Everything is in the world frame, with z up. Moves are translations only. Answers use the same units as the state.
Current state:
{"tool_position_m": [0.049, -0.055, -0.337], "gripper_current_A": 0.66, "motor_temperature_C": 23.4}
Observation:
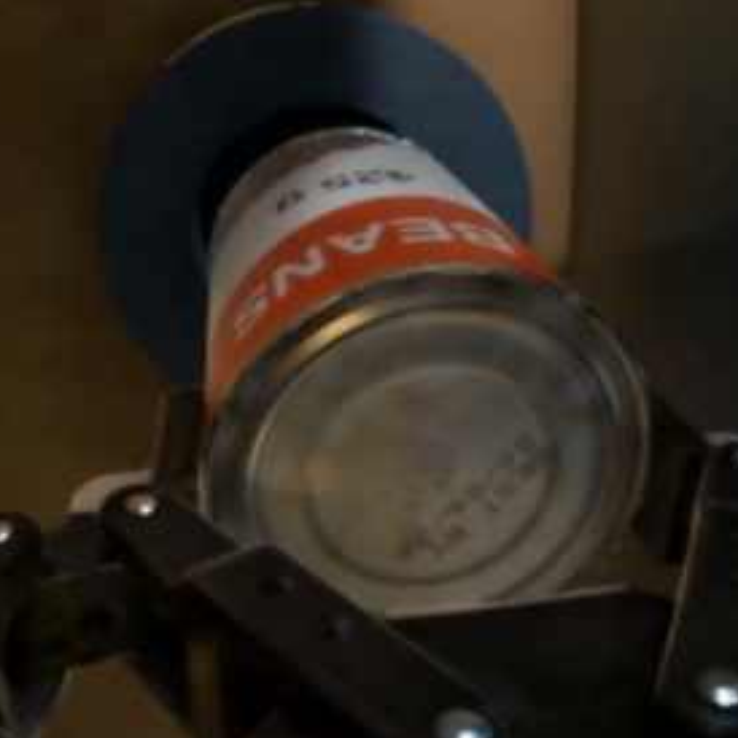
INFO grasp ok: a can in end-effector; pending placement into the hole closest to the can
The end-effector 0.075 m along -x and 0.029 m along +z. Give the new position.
[-0.026, -0.055, -0.308]
